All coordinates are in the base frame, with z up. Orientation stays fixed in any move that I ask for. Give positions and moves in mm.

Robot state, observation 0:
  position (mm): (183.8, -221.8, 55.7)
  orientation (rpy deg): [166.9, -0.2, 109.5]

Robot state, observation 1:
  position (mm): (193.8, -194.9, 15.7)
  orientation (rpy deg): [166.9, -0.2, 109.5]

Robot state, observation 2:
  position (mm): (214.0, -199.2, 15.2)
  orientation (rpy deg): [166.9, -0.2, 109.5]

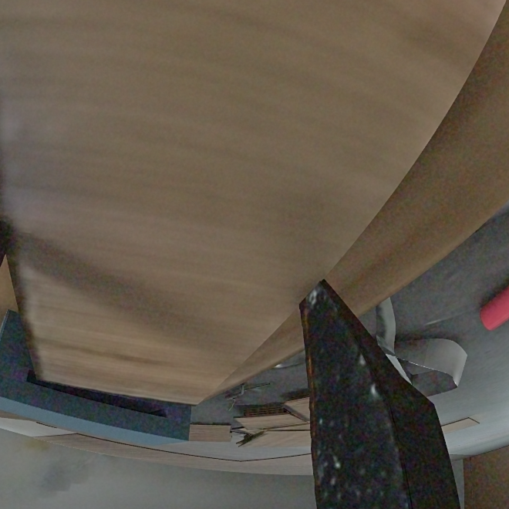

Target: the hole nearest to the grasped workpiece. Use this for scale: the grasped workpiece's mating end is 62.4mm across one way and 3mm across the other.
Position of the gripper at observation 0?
(183.8, -221.8, 55.7)
